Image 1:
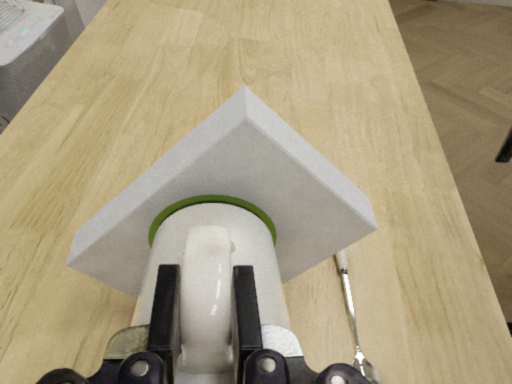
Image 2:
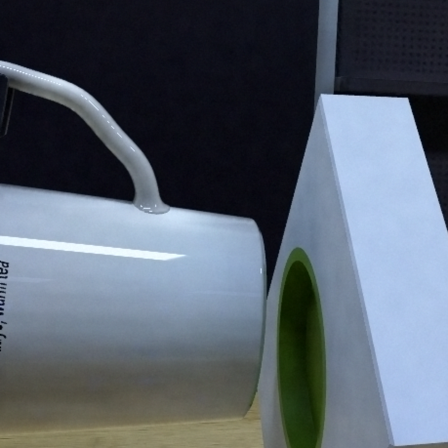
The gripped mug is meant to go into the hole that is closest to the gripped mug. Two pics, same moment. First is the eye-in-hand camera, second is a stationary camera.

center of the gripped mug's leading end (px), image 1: (213, 245)
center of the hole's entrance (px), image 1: (213, 240)
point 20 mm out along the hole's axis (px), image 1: (212, 266)
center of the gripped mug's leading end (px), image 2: (248, 317)
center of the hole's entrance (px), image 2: (298, 361)
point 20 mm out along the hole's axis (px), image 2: (241, 363)
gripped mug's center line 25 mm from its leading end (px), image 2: (174, 314)
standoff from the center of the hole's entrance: 18.0 mm
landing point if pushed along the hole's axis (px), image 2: (300, 316)
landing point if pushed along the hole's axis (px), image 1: (214, 222)

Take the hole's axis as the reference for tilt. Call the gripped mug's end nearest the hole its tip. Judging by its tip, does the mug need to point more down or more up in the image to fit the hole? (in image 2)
up

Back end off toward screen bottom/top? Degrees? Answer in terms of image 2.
Toward screen top, 4°

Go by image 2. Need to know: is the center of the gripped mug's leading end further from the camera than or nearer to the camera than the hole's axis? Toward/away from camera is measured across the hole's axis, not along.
nearer

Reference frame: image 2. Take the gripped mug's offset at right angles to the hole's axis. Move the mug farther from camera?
Yes

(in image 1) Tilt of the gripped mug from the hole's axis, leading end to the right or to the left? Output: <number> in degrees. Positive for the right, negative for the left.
1
